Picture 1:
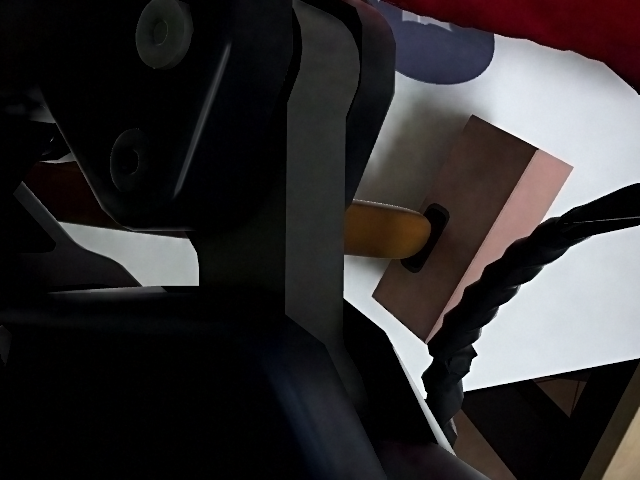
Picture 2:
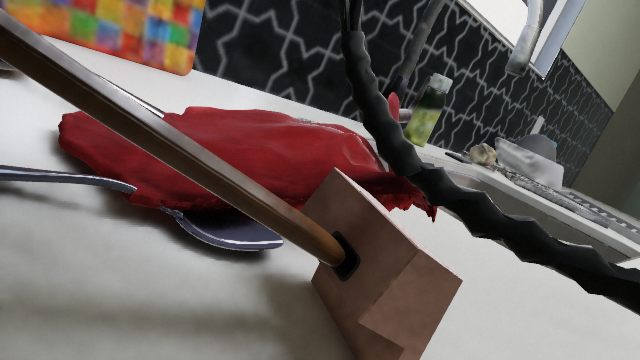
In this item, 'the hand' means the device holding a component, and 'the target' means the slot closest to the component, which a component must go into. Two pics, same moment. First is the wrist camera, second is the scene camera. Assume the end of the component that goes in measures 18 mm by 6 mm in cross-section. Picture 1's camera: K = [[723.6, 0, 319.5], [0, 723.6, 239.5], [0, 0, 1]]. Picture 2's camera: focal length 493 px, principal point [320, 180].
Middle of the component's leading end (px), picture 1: [423, 238]
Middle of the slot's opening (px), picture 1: [424, 238]
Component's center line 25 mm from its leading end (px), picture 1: [374, 230]
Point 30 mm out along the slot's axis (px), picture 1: [366, 221]
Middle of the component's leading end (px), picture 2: [339, 255]
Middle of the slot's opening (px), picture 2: [339, 254]
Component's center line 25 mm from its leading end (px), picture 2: [291, 223]
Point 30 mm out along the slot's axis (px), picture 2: [276, 214]
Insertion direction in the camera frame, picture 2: [0.70, 0.51, 0.49]
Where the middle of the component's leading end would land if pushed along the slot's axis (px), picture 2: [339, 255]
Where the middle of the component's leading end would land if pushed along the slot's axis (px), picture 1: [423, 238]
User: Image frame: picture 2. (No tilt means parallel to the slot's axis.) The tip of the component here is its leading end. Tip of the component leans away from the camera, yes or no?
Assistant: Yes
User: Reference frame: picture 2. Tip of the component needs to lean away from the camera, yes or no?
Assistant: No
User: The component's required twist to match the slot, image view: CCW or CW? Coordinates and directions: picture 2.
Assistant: CCW
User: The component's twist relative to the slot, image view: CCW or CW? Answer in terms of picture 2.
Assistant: CW
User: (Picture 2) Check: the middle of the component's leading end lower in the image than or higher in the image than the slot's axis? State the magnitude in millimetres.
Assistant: 0 mm
